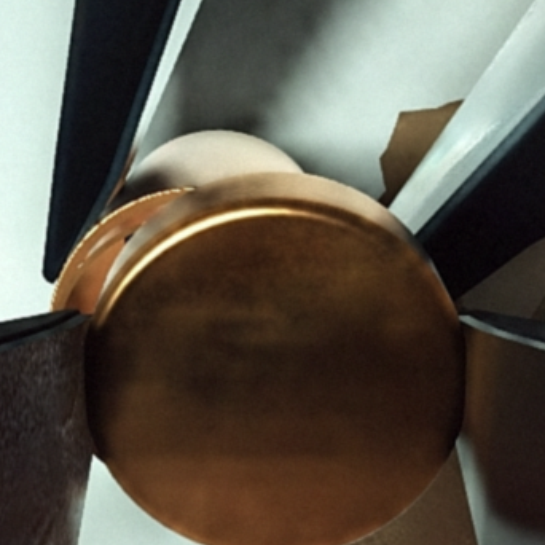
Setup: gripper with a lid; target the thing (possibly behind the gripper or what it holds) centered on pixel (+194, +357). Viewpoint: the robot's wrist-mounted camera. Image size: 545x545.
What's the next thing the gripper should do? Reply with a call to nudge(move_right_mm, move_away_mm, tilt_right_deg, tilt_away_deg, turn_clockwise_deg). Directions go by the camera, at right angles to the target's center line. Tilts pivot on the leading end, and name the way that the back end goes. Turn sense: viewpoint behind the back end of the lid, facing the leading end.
nudge(-7.6, 5.7, -1, -5, 0)
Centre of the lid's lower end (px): x=272, y=343
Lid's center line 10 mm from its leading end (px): x=275, y=388
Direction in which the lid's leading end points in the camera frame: [0.00, -0.24, 0.97]
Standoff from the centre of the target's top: 11 mm
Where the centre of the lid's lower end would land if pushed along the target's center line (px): x=272, y=311
